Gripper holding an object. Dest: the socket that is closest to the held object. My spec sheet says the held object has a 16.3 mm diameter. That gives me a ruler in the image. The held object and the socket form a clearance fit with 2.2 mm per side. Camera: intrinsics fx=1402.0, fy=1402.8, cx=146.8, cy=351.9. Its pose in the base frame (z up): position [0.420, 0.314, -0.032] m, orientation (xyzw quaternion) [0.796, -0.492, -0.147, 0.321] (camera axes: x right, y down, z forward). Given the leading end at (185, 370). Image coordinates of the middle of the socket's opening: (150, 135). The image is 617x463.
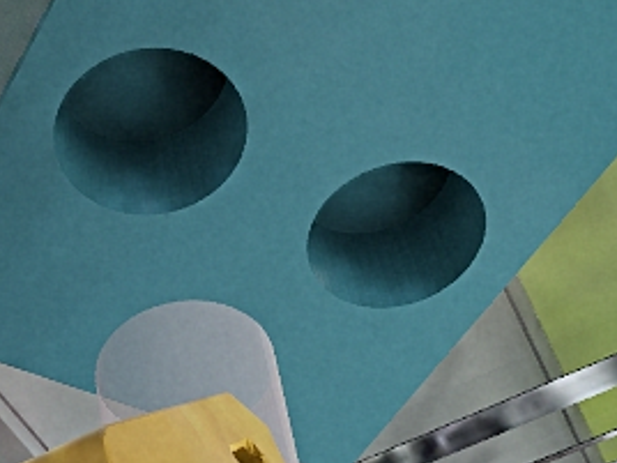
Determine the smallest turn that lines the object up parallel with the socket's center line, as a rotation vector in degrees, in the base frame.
[0, 0, 0]
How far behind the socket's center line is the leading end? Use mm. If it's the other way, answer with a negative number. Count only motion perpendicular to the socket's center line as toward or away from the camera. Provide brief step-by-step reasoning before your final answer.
Leading end at (185, 370), socket at (150, 135)
Gap along the axis ≈ 32.7 mm
Pushed straight in, it lands at (154, 169)
Its miss has a component of 34.7 px away from the viewer
Scale that way ≈ 7.86 px/mm
Offset = 34.7 / 7.86 = 4.4 mm
Final answer: 4.4
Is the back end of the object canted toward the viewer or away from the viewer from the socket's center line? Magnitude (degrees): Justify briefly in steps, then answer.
Leading end at (185, 370)
10 mm back along its center line: (198, 448)
If it were straight, that would be at (197, 448)
The difference has a component of 0.0 px away from the viewer
At about 8.22 px/mm, that's 0.0 / 8.22 = 0.0 mm
Its back end leans asin(0.0 / 10) = 0° that way
Final answer: 0 degrees
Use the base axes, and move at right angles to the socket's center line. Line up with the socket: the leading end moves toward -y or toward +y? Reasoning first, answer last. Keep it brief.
Move to the right ≈ 0.2 mm, along [0.59, -0.81, 0.00]
Move away from the viewer ≈ -4.4 mm, along [-0.81, -0.59, 0.00]
y: 0.2 × -0.81 + -4.4 × -0.59 = 2.4 mm
Final answer: +y
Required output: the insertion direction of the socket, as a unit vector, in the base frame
[0.00, 0.00, -1.00]
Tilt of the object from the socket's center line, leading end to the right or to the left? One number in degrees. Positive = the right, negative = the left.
0
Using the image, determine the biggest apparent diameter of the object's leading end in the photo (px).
180 px
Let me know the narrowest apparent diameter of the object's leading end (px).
133 px
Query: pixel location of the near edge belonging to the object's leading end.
(174, 301)
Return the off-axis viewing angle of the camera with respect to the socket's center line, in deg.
33 degrees
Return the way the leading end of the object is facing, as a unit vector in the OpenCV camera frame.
[-0.09, -0.65, 0.75]
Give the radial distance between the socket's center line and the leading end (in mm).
4.4 mm
